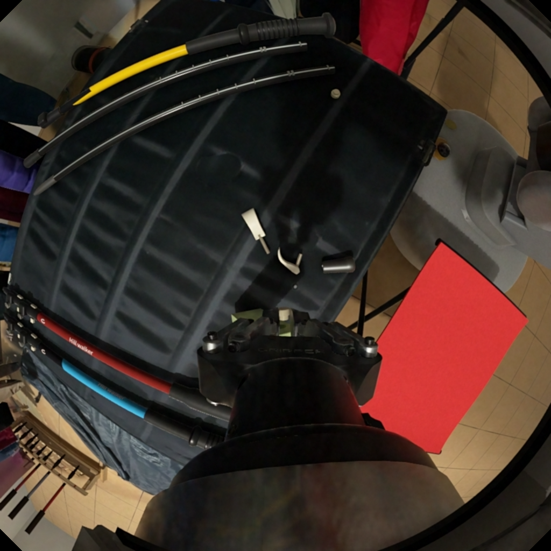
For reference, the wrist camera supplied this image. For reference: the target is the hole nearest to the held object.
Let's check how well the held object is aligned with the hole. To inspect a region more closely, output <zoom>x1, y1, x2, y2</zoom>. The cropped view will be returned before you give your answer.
<zoom>240, 270, 340, 370</zoom>
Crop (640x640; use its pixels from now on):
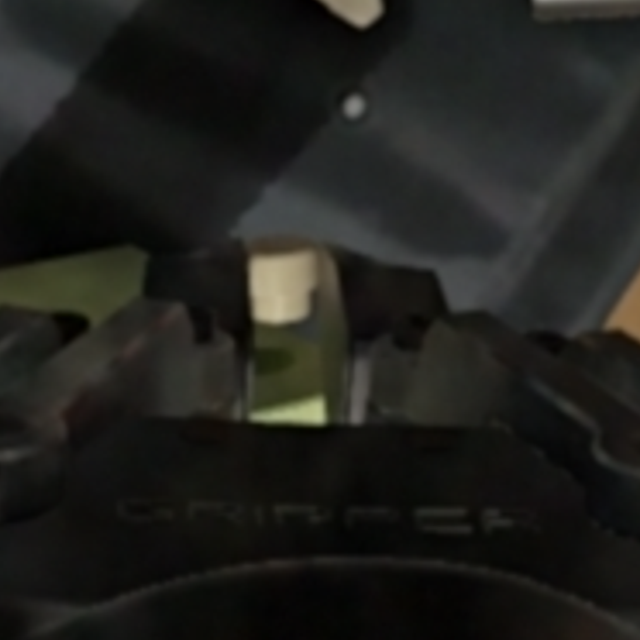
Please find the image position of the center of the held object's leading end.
(281, 312)
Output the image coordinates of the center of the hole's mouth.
(253, 361)
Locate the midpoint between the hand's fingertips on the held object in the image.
(277, 253)
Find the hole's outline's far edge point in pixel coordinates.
(252, 347)
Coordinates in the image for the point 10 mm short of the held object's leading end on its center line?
(276, 245)
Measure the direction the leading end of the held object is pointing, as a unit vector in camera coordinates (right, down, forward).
[0.08, 0.99, 0.15]
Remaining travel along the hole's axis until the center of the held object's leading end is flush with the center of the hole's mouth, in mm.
10.3 mm
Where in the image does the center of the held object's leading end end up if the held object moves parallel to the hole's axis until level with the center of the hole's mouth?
(287, 380)
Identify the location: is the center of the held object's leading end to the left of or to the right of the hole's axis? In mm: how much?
4.7 mm right
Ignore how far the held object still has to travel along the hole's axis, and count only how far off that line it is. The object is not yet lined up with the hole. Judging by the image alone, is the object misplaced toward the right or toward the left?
Toward the right
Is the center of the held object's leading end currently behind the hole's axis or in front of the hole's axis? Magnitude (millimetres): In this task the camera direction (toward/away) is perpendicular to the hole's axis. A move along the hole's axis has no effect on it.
9.6 mm in front
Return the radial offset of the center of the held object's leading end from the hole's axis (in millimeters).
10.7
